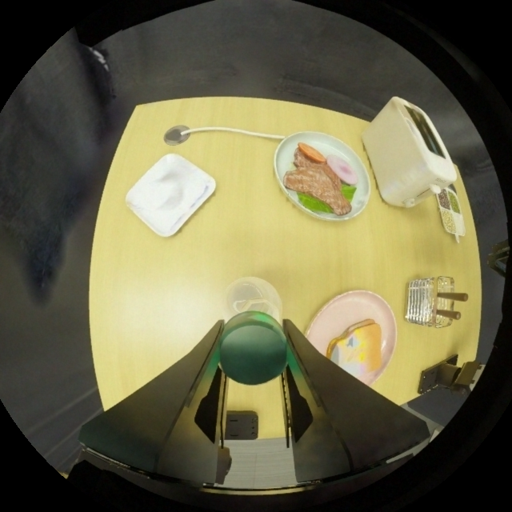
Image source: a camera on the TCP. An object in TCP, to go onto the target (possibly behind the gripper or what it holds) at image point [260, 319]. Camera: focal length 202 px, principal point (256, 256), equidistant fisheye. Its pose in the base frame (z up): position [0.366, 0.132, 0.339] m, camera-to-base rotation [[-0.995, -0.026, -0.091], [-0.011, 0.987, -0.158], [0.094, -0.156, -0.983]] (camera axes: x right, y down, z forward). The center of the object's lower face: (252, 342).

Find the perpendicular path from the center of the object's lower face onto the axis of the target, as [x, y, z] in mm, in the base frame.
[-6.9, -7.4, 0.0]

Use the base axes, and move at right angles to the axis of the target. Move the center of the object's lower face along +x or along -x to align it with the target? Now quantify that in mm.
-x, 7 mm

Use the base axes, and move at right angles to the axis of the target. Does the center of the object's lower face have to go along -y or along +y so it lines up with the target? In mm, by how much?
-y, 7 mm

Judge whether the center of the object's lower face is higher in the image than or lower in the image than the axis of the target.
lower

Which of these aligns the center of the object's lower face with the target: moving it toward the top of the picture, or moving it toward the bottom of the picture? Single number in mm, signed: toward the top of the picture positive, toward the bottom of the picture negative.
+7

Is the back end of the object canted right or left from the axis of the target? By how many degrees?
left, 4°

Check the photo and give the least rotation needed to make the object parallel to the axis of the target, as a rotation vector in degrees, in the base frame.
[4, -4, 0]

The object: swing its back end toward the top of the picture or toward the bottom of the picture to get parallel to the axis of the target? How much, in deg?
up, 4°

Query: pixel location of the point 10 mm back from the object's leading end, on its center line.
(252, 349)

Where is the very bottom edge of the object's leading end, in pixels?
(252, 370)

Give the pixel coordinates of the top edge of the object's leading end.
(252, 310)

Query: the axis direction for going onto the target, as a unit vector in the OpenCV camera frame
[-0.09, 0.16, 0.98]

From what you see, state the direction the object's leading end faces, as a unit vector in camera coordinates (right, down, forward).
[-0.03, 0.08, 1.00]

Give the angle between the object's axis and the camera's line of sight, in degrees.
20°

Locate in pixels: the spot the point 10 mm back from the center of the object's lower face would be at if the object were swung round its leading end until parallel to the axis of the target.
(254, 347)

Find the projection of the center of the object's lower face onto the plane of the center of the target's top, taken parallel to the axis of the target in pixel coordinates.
(249, 330)
